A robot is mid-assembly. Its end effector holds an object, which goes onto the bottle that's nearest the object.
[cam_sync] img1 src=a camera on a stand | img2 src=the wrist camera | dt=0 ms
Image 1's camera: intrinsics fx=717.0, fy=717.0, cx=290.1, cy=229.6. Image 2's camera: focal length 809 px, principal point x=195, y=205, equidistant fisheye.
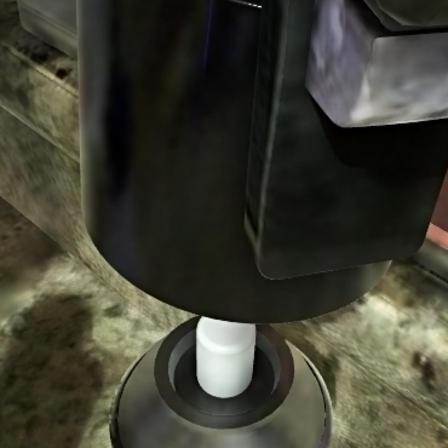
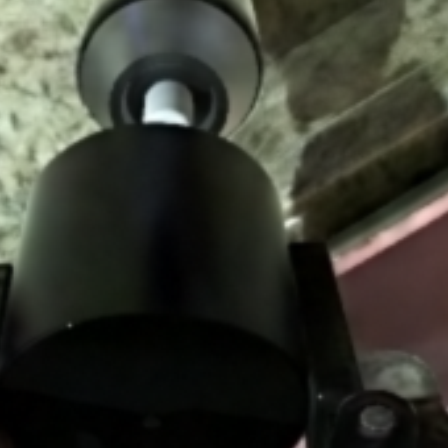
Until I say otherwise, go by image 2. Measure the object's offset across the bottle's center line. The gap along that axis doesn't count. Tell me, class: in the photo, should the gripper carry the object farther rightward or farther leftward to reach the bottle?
It should carry it farther rightward.
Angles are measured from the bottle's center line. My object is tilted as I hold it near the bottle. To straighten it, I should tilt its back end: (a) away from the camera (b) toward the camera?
b
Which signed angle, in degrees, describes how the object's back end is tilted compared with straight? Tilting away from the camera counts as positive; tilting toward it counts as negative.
+5°
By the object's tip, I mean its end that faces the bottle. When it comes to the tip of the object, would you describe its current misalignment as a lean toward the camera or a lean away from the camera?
Toward
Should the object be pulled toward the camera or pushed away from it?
pulled
